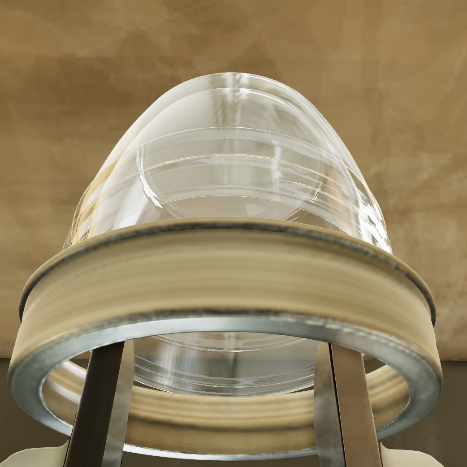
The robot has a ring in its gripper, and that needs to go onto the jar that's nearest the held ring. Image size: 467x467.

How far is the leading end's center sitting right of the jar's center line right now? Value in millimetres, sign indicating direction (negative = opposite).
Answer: 1

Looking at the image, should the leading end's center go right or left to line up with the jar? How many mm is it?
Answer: left, 1 mm

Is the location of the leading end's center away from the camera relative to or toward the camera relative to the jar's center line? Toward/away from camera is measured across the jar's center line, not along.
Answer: toward

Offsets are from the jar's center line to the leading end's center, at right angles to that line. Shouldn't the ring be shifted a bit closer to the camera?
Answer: No

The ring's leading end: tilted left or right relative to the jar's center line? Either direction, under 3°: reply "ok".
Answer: ok

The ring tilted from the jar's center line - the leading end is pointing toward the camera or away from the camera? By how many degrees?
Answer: toward, 11°

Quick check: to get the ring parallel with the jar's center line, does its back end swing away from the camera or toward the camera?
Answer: toward
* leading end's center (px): [230, 330]
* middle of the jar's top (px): [228, 313]
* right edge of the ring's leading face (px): [427, 333]
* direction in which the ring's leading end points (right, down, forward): [-0.01, -0.79, 0.62]
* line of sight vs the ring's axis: 65°
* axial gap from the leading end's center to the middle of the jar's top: 14 mm
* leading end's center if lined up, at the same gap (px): [226, 359]
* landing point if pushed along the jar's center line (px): [231, 282]
